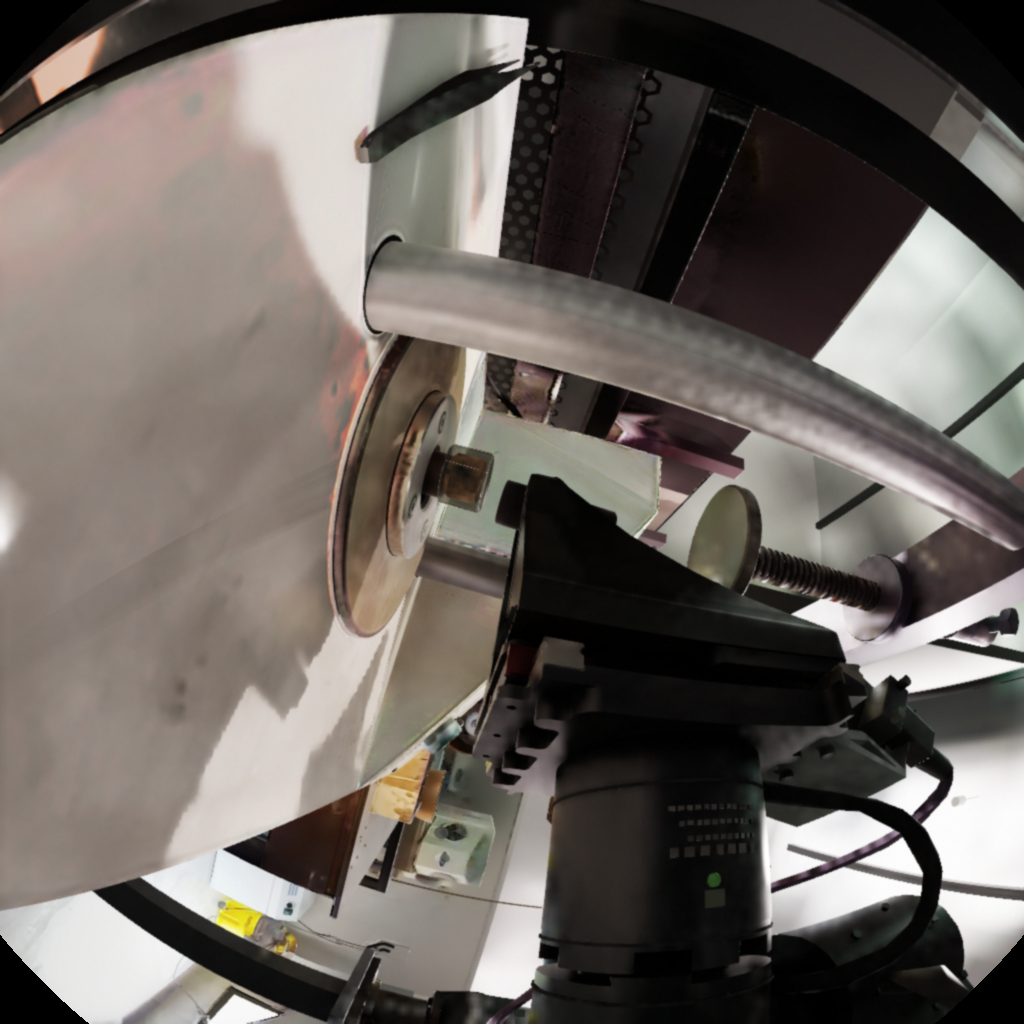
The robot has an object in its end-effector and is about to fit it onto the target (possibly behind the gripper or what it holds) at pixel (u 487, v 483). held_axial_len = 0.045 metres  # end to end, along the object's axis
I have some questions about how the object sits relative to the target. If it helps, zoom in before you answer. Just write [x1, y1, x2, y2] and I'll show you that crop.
[410, 420, 560, 570]
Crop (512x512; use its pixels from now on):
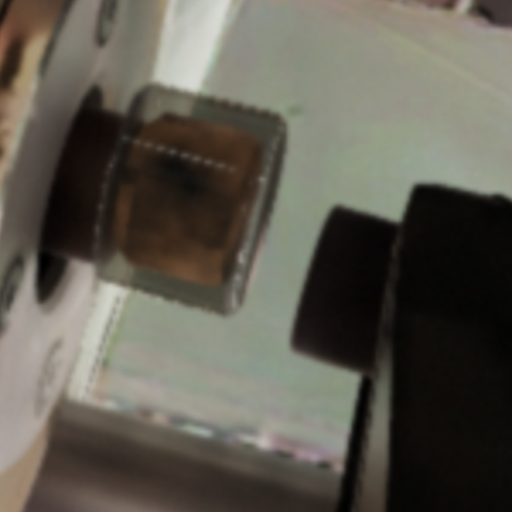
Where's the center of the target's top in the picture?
(263, 218)
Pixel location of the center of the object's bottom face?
(310, 278)
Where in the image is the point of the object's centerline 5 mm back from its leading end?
(352, 290)
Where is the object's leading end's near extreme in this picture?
(304, 277)
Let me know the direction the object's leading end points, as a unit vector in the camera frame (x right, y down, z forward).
[-0.96, -0.29, 0.04]
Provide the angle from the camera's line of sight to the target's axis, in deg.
85.3 degrees
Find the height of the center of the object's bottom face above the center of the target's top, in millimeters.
7 mm
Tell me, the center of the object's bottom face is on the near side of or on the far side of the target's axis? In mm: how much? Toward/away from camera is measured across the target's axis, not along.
Hard to tell from this view: probably between 8 mm to the near side and 12 mm to the far side. A closer look or another angle would help.
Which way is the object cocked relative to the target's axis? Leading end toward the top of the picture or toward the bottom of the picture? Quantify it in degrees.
Up, 1.9 degrees
